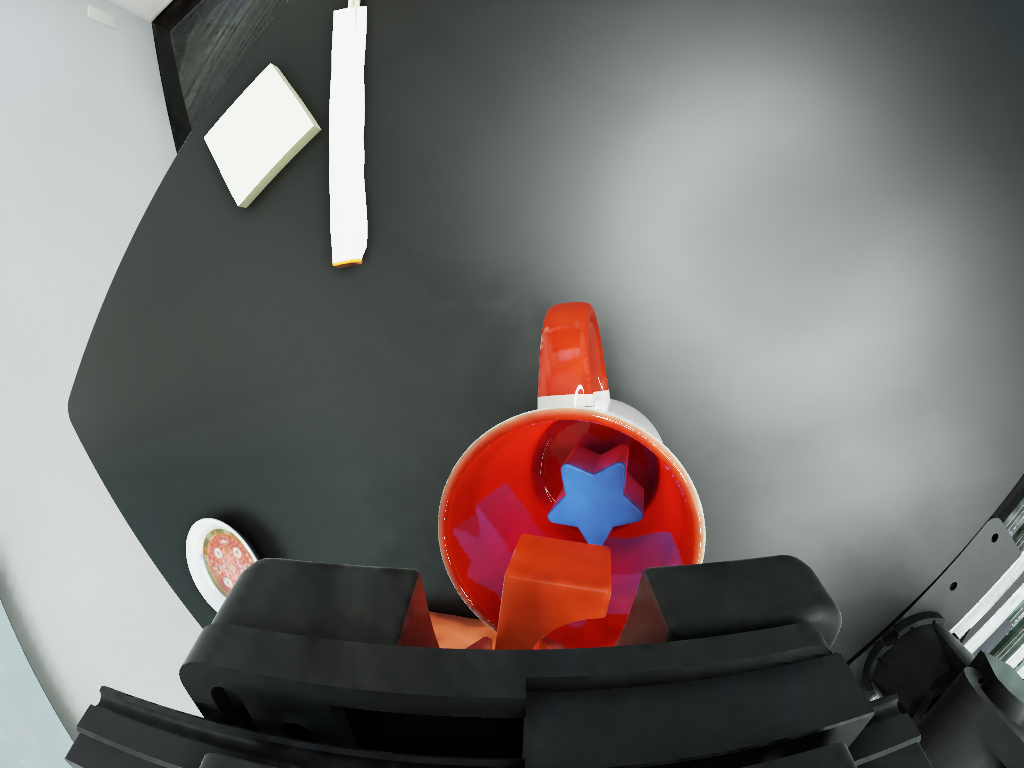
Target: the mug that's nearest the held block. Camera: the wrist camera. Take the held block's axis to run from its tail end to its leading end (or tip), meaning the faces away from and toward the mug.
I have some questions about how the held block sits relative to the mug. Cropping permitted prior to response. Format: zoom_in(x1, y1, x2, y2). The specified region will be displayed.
zoom_in(290, 218, 840, 768)
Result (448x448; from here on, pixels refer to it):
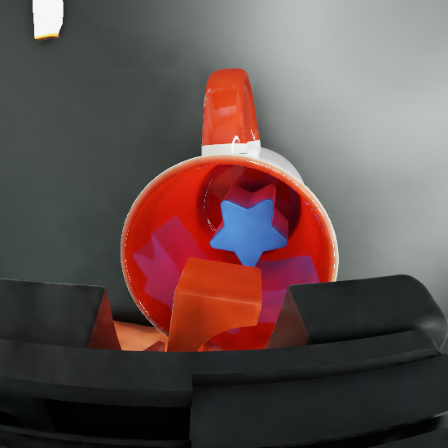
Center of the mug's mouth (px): x=224, y=266
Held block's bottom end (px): x=213, y=324
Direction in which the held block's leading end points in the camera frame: [0.17, -0.11, 0.98]
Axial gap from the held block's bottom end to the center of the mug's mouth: 2.0 mm
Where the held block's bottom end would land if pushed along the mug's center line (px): x=214, y=322
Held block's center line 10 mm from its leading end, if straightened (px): x=209, y=336
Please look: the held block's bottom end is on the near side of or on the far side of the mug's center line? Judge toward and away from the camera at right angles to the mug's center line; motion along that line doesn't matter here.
Far side
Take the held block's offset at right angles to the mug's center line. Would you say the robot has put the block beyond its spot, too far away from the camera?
Yes
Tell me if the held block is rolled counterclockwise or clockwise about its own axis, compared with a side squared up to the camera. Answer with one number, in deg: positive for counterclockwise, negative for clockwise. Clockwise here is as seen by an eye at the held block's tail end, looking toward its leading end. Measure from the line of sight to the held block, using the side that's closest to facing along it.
+0.3
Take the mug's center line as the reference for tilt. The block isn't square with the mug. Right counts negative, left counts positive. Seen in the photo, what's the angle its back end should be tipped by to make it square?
5.1°
